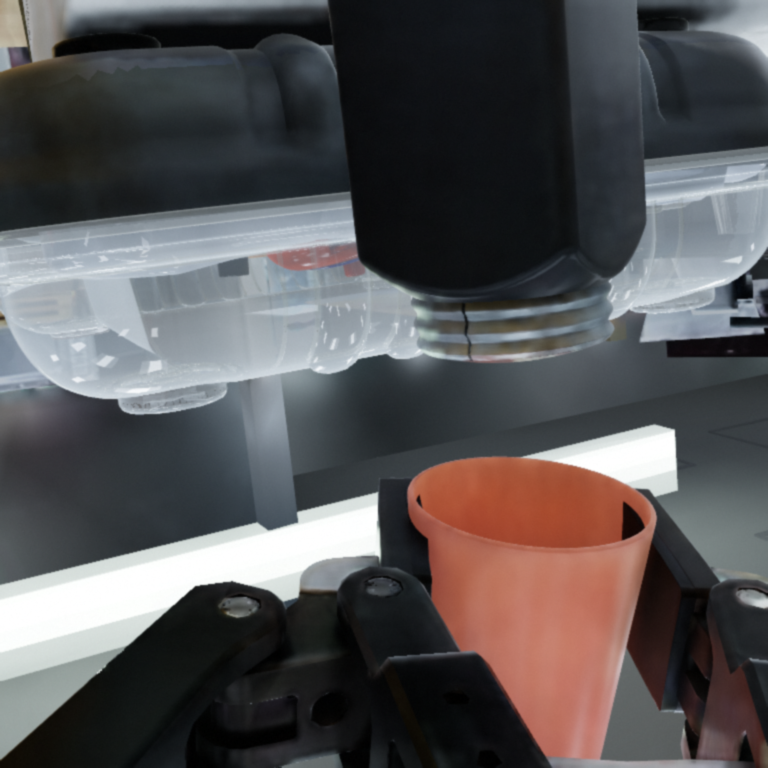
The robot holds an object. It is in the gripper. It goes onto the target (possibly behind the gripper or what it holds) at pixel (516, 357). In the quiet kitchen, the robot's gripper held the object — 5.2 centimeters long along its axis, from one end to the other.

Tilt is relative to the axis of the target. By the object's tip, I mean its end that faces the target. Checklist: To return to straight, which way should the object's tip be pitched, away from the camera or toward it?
The tip should be pitched 2° away from the camera.

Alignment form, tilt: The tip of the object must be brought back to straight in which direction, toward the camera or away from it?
The tip must be brought back 2° away from the camera.

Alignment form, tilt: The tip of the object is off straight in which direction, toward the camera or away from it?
The tip is off straight by 2° toward the camera.

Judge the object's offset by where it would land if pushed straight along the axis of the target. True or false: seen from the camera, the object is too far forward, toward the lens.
False

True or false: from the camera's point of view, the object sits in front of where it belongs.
False

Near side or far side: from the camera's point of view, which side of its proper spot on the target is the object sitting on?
Far side

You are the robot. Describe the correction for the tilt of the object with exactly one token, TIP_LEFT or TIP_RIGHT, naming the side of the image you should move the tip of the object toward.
TIP_LEFT

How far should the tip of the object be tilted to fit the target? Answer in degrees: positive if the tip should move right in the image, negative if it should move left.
-9°

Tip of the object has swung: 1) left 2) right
2
